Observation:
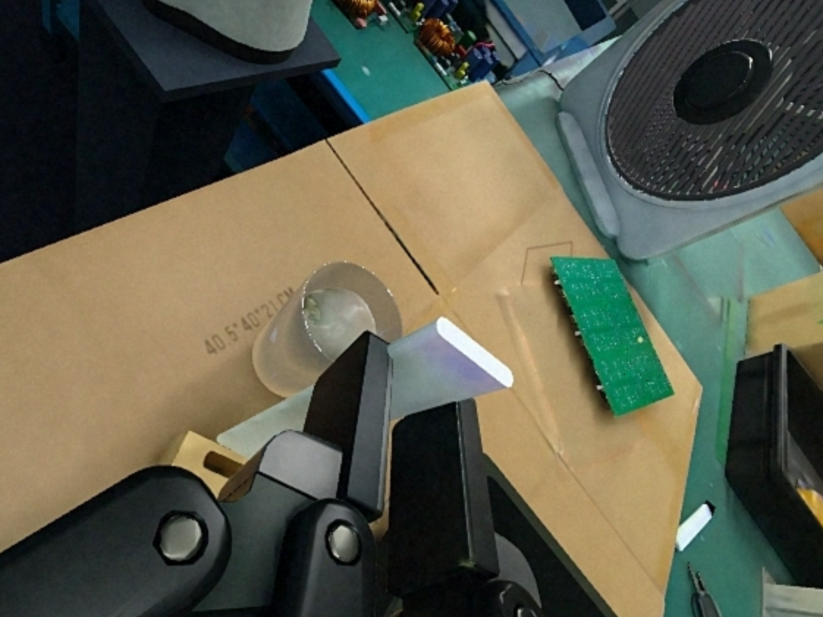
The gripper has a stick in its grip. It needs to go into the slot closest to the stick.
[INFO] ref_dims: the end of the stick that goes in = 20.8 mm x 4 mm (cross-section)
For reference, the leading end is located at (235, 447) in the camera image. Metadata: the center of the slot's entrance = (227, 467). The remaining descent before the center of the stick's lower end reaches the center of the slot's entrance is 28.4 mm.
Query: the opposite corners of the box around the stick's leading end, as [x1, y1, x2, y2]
[214, 433, 255, 461]
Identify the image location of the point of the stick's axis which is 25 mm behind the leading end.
(253, 441)
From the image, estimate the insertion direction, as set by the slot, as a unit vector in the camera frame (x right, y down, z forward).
[-0.50, 0.34, 0.80]
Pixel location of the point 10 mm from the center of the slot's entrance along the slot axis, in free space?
(233, 466)
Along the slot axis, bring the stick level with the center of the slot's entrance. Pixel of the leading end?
(218, 453)
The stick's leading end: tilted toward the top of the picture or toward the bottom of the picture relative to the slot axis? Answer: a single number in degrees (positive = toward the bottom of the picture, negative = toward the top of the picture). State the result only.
0.0
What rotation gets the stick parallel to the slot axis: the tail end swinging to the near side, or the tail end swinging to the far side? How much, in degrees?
1.2 degrees to the far side
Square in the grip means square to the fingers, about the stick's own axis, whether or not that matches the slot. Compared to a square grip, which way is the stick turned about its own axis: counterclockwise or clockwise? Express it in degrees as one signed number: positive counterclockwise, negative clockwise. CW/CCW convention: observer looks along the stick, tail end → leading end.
-1.9
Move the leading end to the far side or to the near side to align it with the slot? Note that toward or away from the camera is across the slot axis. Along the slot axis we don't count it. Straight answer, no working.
far side
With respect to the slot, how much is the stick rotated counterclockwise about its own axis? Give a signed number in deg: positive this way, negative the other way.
-3.1
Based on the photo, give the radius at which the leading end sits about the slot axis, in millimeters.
9
